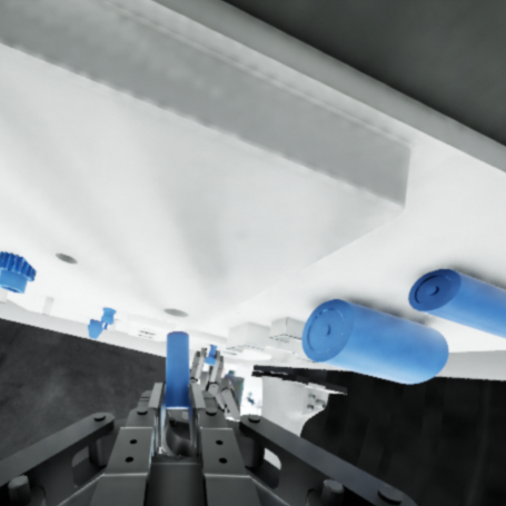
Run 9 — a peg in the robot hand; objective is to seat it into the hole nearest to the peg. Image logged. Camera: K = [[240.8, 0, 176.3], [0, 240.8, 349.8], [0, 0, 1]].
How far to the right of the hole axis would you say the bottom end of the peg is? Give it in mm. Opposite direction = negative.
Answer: +4
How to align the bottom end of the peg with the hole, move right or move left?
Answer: Left
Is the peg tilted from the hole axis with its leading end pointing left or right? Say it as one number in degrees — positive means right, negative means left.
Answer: -11
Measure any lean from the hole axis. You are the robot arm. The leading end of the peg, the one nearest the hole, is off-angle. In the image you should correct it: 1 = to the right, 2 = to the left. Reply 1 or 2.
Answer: 1
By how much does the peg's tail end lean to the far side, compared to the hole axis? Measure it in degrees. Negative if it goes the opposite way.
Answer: -12
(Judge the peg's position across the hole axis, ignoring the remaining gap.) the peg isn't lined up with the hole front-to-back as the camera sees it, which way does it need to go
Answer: forward, toward the camera
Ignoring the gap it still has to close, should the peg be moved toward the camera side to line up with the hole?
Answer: Yes
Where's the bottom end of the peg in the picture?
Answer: (177,335)
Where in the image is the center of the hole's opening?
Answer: (176,313)
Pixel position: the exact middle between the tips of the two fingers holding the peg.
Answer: (176,402)
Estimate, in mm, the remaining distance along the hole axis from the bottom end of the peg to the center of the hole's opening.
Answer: 12 mm
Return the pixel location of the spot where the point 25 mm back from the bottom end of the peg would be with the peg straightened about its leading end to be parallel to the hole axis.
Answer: (170,369)
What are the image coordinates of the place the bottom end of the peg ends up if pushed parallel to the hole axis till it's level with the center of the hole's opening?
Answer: (181,318)
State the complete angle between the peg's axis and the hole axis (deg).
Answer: 16
